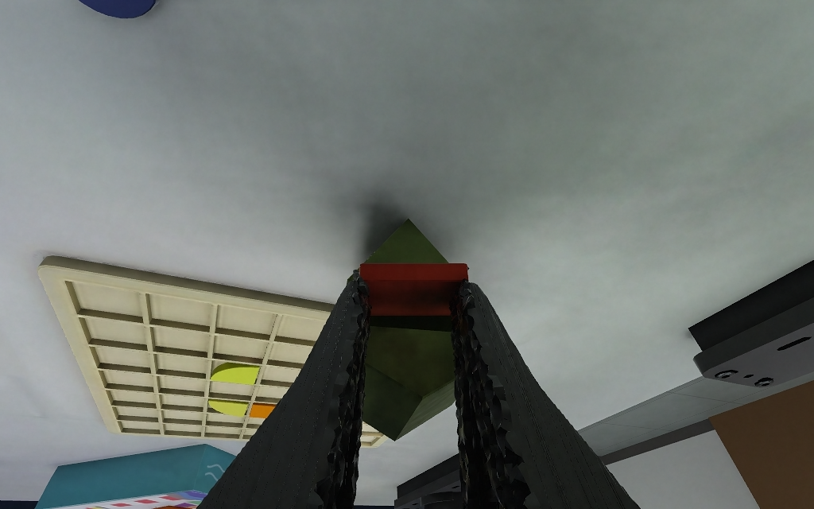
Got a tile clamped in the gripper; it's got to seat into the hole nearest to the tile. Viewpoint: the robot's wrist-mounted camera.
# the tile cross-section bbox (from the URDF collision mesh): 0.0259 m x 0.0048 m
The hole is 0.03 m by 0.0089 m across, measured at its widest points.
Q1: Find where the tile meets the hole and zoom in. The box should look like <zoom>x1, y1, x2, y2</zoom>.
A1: <zoom>290, 210, 520, 440</zoom>
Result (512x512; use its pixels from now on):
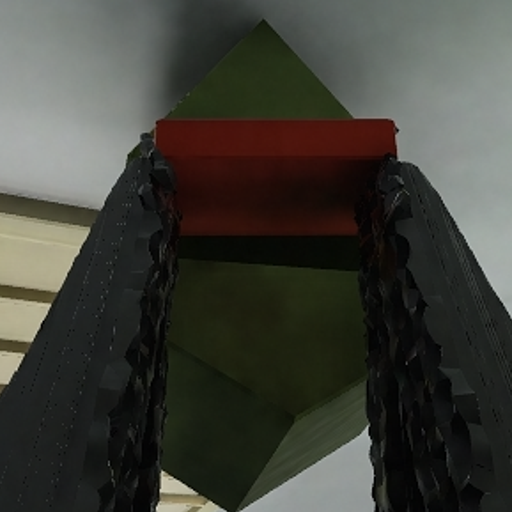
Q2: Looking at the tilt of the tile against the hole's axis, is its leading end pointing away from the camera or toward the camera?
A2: away
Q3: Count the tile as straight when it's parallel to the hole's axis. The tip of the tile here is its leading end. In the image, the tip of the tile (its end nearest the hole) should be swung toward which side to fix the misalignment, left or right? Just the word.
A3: left
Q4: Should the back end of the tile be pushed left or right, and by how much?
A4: Right, 4.5°
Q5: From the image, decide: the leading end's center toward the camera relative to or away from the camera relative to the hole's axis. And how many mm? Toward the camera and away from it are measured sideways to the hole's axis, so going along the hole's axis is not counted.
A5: toward, 3 mm
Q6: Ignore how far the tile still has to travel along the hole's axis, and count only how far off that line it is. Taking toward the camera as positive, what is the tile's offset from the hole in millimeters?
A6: 3 mm
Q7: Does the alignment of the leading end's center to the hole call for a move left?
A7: no
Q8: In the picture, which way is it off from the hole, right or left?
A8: left
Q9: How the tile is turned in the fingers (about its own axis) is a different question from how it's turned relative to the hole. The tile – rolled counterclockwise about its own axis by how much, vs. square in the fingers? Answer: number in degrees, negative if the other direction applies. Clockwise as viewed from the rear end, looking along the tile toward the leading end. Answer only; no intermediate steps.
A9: +1.5
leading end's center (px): [265, 218]
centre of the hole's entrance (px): [281, 238]
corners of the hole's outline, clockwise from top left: [176, 203], [376, 221], [386, 273], [175, 258]
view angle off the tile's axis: 19.3°
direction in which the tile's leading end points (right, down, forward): [-0.04, 0.46, 0.89]
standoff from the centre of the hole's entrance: 7 mm
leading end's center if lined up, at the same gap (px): [292, 212]
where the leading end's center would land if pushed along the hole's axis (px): [255, 245]
